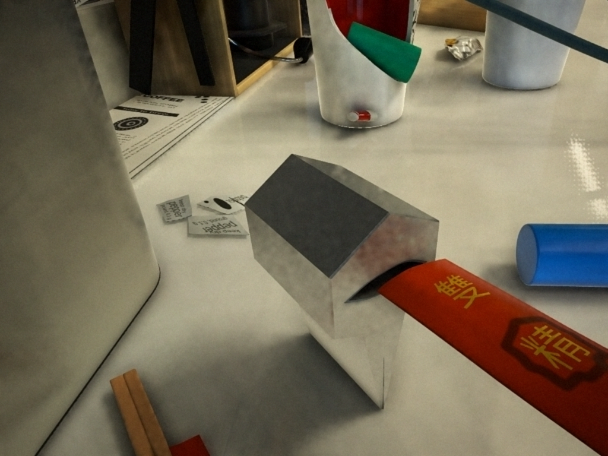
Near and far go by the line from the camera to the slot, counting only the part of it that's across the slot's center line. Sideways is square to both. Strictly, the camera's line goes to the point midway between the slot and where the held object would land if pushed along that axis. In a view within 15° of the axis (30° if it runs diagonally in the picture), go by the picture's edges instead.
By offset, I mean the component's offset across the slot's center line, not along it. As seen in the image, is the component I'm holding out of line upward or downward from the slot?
upward

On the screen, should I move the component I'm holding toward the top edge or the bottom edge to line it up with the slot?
bottom

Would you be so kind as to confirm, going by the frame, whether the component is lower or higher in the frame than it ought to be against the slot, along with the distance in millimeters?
Higher, 6 mm

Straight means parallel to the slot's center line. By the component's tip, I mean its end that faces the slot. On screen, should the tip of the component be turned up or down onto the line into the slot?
up

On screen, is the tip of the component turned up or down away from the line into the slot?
down

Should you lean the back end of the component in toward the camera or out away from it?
away

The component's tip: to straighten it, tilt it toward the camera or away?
Toward, by 3°.

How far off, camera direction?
4 mm too far from the camera.
